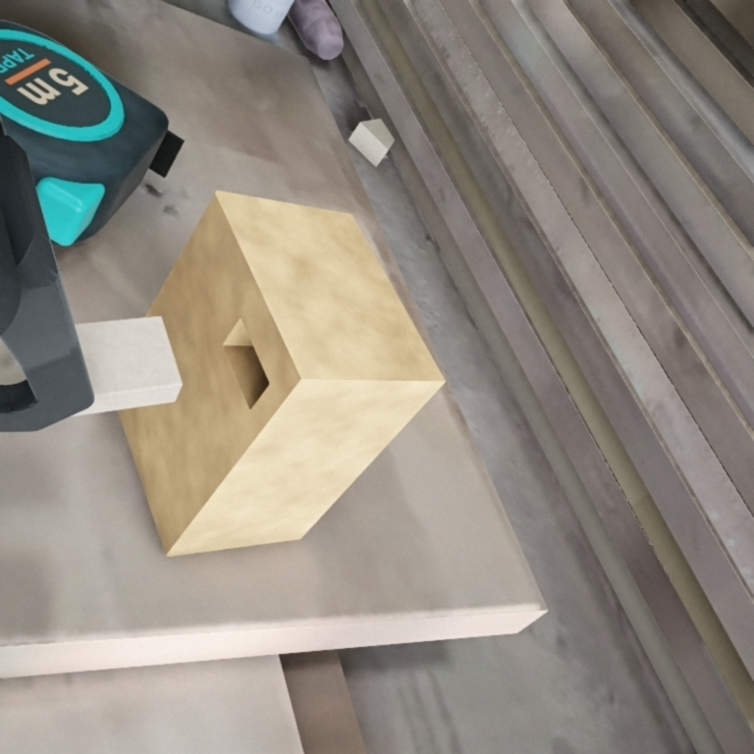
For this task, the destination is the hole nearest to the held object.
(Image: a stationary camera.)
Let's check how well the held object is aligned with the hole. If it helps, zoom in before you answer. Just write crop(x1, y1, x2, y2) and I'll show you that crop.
crop(0, 180, 410, 590)
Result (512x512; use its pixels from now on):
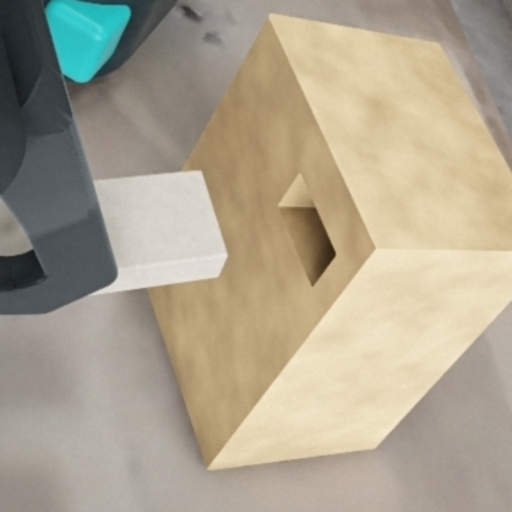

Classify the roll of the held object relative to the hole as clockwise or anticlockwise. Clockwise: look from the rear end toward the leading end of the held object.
Clockwise

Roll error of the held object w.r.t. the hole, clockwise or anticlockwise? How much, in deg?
Clockwise, 7°

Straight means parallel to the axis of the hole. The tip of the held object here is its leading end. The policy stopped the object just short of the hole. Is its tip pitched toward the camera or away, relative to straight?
Its tip is pitched toward the camera.

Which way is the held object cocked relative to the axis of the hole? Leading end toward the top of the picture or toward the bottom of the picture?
Up

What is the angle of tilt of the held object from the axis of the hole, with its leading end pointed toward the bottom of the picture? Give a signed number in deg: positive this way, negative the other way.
-8
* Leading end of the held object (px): (210, 223)
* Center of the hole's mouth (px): (306, 229)
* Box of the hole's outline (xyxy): [277, 171, 336, 288]
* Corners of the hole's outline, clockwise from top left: (300, 171), (336, 254), (312, 288), (277, 205)
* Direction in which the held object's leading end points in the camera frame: [0.85, -0.12, 0.51]
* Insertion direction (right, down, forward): [0.75, 0.01, 0.66]
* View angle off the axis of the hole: 57°

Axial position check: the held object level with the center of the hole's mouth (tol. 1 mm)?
No
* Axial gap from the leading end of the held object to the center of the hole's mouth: 20 mm
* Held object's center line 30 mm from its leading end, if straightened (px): (40, 218)
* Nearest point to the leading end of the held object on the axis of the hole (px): (212, 226)
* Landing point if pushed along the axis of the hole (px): (304, 226)
